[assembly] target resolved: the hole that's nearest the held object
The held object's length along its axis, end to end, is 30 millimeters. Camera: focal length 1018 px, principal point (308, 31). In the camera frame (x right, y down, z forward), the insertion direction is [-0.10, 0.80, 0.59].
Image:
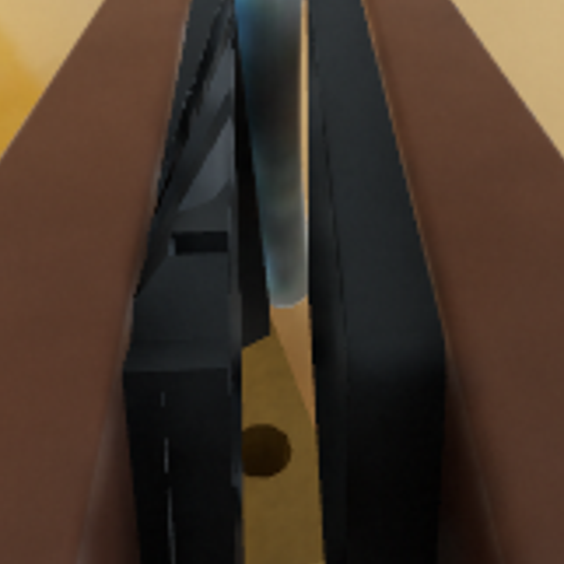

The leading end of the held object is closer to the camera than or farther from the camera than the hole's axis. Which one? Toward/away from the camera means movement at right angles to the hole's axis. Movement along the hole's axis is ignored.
closer
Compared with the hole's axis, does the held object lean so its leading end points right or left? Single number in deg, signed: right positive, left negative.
+8
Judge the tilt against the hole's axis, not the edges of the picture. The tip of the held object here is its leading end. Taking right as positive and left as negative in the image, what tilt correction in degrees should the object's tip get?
-8°
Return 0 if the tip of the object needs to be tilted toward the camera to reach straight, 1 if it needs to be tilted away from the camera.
1
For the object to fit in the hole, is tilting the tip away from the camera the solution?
Yes
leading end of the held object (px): (283, 295)
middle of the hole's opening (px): (261, 450)
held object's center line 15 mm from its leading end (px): (275, 148)
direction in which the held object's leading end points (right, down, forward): [0.02, 0.85, 0.53]
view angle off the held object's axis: 44 deg
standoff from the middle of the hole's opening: 25 mm
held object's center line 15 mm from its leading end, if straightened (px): (302, 159)
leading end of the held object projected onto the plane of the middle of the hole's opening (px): (259, 468)
